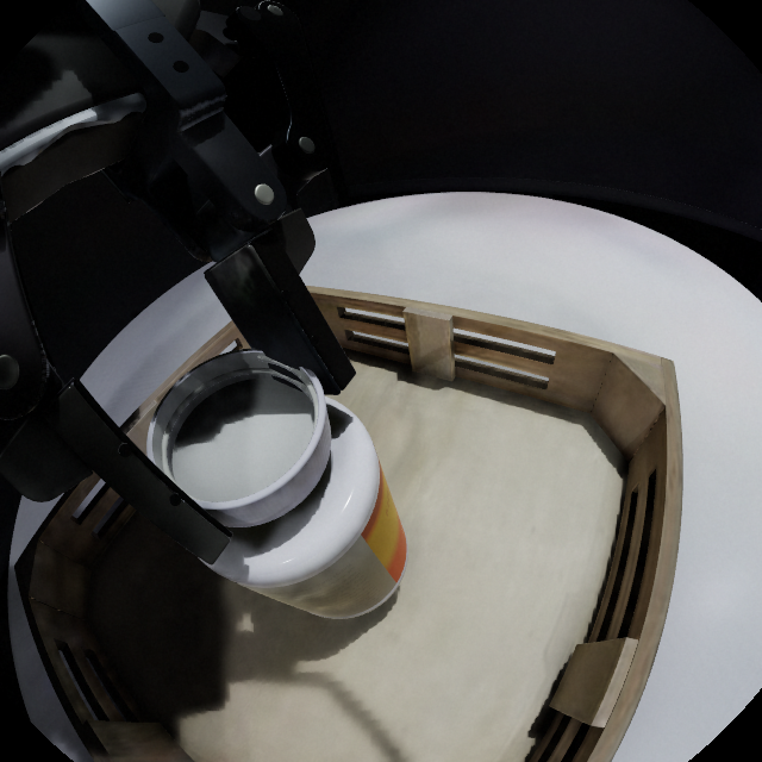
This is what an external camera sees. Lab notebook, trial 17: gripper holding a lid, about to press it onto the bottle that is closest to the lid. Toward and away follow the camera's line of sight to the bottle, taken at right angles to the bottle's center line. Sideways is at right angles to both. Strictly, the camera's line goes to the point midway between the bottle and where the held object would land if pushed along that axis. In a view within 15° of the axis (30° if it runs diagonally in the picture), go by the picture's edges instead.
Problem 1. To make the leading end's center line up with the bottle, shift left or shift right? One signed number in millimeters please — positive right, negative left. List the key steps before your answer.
Leading end at [246, 445], bottle at [260, 467]
Gap along the axis ≈ 7.7 mm
Pushed straight on, it lands at [261, 463]
Its miss has a component of 3.0 px right
Scale that way ≈ 4.02 px/mm
Offset = 3.0 / 4.02 = 0.7 mm
=> -0.7
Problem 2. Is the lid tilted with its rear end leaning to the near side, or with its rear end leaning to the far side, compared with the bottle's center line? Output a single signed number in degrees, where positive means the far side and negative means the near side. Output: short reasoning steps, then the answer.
If it were straight, the lid would be seen about 47° from end-on
It's seen about 38° from end-on
Its rear end leans 47 - 38 = 9° to the near side, so its leading end points to the far side
=> -9
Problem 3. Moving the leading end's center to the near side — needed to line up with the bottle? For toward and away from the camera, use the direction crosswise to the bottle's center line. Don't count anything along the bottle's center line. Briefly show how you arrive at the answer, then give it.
Leading end at [246, 445], bottle at [260, 467]
Gap along the axis ≈ 7.7 mm
Pushed straight on, it lands at [261, 463]
Its miss has a component of 2.9 px to the far side
Scale that way ≈ 3.06 px/mm
Offset = 2.9 / 3.06 = 0.9 mm
=> yes
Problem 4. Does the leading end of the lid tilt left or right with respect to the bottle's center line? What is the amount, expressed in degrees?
left, 4°
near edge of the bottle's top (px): [326, 540]
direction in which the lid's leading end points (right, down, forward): [0.02, 0.67, 0.74]
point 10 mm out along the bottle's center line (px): [241, 443]
